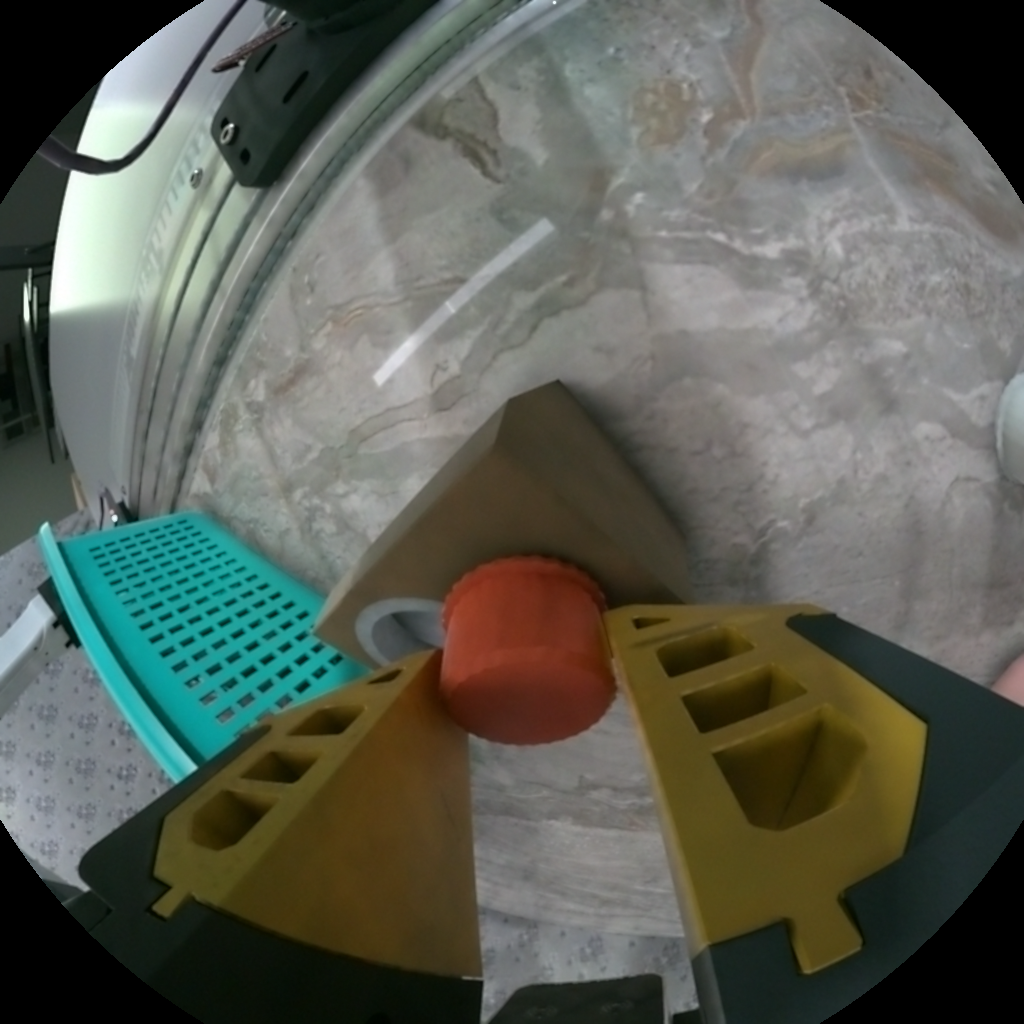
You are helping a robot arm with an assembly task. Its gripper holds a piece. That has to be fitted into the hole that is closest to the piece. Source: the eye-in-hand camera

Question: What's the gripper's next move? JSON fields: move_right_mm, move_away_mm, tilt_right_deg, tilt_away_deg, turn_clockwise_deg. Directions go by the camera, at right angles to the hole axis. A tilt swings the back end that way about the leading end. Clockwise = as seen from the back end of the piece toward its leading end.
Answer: {"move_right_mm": -17.9, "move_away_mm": 27.4, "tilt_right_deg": -6, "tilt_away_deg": 9, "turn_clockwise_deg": 0}
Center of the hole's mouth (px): (436, 653)
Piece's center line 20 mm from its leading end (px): (529, 705)
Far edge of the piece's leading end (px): (510, 670)
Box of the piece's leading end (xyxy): [442, 555, 605, 670]
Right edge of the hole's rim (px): (504, 667)
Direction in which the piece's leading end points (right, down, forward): [-0.01, -0.51, 0.86]
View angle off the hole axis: 60.4°
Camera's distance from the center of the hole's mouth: 10.8 cm
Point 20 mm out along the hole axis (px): (418, 722)
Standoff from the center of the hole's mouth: 4.3 mm
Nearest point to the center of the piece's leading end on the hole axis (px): (433, 667)
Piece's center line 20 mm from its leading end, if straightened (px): (513, 711)
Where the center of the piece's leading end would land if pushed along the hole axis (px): (526, 604)
